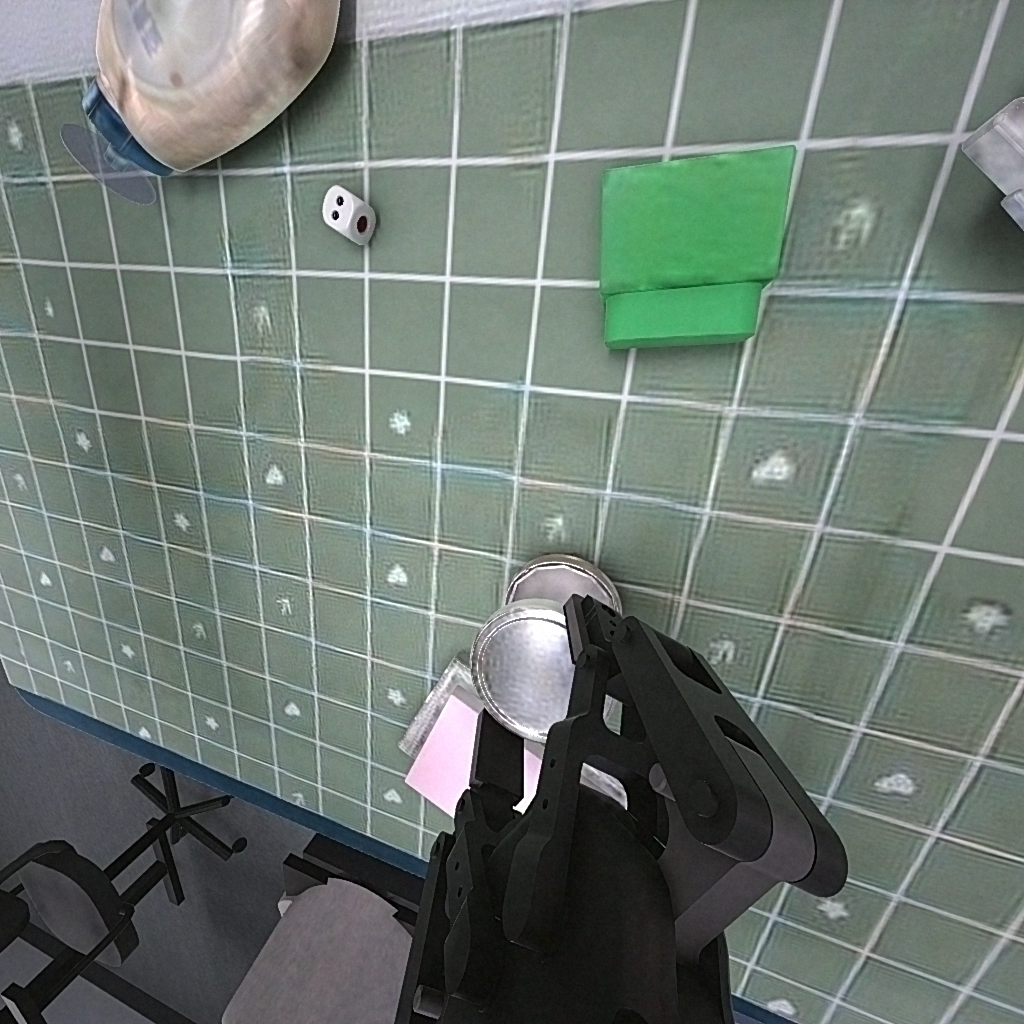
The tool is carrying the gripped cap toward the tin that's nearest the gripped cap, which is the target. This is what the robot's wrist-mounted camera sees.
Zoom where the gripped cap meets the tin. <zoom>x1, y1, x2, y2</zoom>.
<zoom>430, 500, 690, 760</zoom>
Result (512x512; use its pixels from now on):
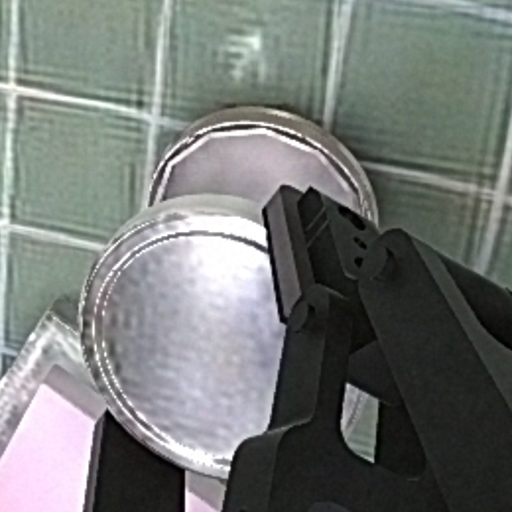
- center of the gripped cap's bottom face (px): (223, 328)
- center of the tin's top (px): (254, 228)
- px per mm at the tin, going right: 3.7
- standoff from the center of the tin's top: 39.5 mm
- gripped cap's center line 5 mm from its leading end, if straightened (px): (219, 342)
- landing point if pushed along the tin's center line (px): (252, 241)
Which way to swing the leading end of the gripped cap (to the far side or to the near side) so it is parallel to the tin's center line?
near side
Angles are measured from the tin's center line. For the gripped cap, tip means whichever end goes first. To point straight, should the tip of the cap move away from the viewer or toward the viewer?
toward
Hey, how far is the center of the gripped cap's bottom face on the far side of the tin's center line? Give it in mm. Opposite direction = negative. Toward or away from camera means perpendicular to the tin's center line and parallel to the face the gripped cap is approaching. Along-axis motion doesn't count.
4.0
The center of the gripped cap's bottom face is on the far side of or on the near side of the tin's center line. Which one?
far side
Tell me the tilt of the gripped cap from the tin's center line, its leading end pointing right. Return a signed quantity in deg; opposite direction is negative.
1
